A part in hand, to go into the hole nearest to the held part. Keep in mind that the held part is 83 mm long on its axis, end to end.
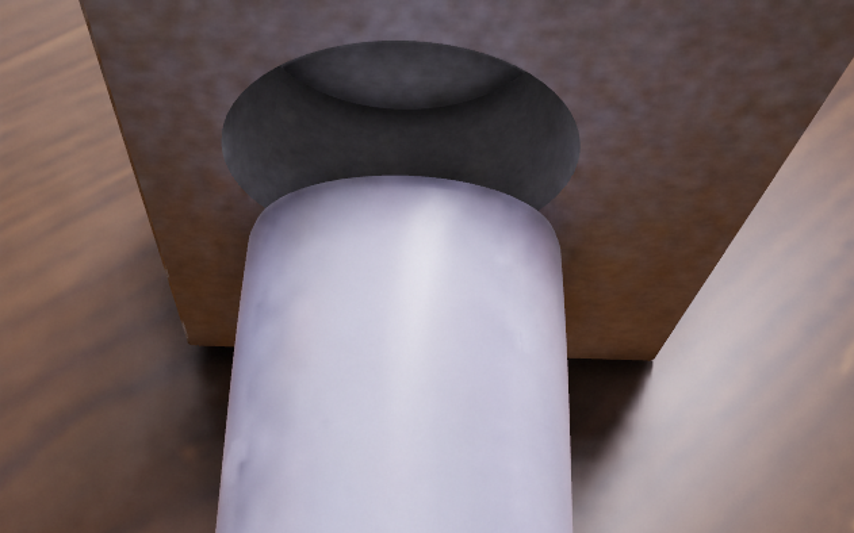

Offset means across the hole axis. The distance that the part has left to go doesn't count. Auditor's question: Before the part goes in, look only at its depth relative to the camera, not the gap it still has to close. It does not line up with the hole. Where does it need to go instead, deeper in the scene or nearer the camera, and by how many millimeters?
Nearer the camera, 11 mm

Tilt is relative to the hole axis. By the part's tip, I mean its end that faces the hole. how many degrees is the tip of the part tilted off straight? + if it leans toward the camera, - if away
+7.4°
